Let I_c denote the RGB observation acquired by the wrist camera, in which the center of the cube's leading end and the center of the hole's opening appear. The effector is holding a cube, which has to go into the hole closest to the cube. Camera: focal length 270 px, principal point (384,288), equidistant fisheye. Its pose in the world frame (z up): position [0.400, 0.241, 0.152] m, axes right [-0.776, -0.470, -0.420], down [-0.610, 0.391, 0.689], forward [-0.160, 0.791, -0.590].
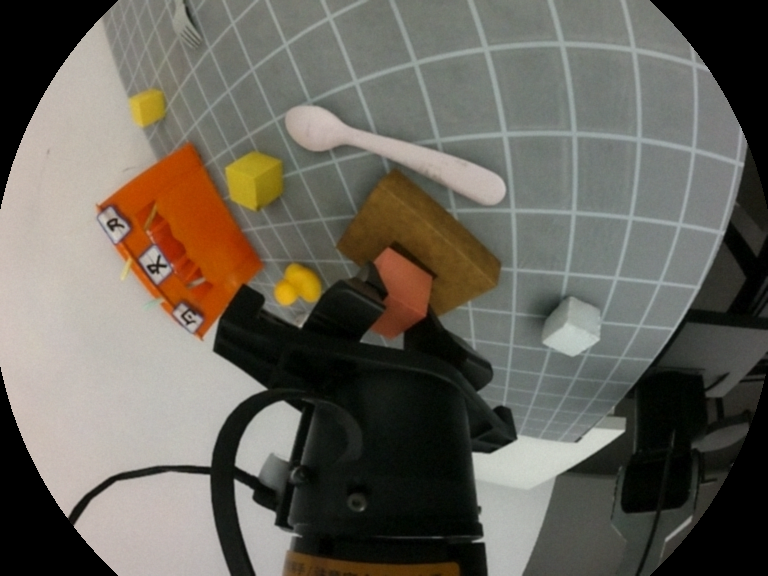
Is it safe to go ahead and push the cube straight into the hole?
No. Swing the cube's tail end 12° left and 8° to the far side, pivoting on its leading end. Shift the cube 2.6 mm right and 5.6 mm to the far side. Then push it straight in.
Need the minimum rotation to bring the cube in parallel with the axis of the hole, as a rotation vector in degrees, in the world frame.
[-10, 10, 0]
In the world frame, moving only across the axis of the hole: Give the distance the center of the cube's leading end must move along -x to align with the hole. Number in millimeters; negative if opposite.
+3.8
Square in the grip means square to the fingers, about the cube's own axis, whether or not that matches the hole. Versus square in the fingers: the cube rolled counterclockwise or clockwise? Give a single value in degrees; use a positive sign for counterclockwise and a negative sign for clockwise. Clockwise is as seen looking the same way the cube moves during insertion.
-1
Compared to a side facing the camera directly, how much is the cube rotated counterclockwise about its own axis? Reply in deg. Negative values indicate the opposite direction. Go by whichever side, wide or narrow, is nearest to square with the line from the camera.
-26
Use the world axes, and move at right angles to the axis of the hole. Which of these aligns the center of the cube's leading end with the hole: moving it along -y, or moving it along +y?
+y
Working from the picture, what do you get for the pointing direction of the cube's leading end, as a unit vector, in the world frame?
[0.18, 0.17, -0.97]
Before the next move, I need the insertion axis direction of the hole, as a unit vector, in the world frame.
[0.00, 0.00, -1.00]
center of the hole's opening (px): (402,270)
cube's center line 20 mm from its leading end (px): (389,298)
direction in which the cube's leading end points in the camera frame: [0.19, -0.71, 0.68]
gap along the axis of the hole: 12.7 mm
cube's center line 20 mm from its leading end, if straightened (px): (382,297)
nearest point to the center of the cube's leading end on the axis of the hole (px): (395,282)
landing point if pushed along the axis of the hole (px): (402,264)
